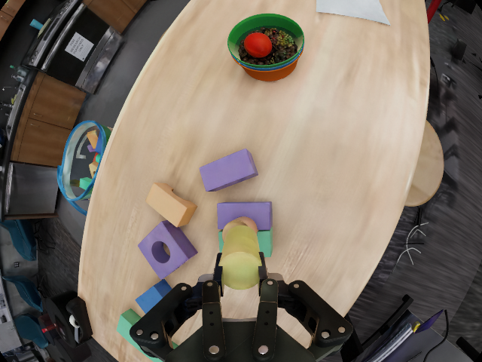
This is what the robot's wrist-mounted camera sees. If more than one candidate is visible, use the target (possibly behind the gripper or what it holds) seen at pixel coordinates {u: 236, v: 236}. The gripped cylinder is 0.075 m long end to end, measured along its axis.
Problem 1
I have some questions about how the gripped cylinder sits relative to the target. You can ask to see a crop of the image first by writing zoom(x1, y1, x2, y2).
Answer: zoom(180, 200, 280, 300)
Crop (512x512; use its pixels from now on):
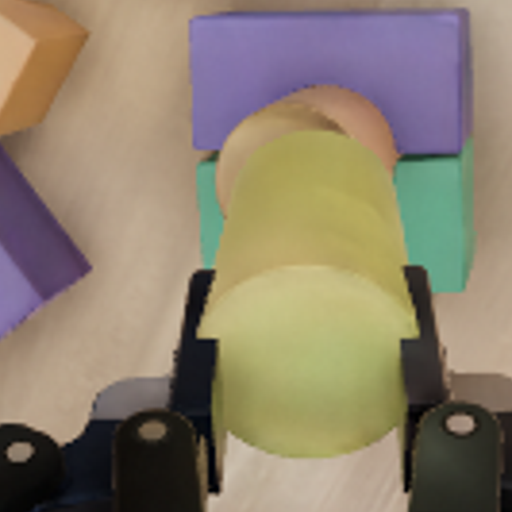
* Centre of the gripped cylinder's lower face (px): (313, 206)
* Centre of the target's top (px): (290, 186)
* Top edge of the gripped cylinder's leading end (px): (313, 128)
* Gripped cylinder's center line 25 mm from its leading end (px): (312, 250)
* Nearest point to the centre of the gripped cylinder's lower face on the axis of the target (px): (282, 192)
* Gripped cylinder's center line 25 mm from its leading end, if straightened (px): (286, 234)
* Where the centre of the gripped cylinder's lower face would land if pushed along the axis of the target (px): (320, 199)

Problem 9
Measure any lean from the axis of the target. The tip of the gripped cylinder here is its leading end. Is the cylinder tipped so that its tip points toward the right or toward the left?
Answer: Its tip points toward the left.

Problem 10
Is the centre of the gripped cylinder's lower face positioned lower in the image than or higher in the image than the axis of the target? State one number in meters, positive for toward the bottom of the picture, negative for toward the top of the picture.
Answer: 0.0030

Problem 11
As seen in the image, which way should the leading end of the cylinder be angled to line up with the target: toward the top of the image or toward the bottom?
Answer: bottom

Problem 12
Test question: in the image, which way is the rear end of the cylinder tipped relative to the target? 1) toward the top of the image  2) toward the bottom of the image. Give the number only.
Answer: 2
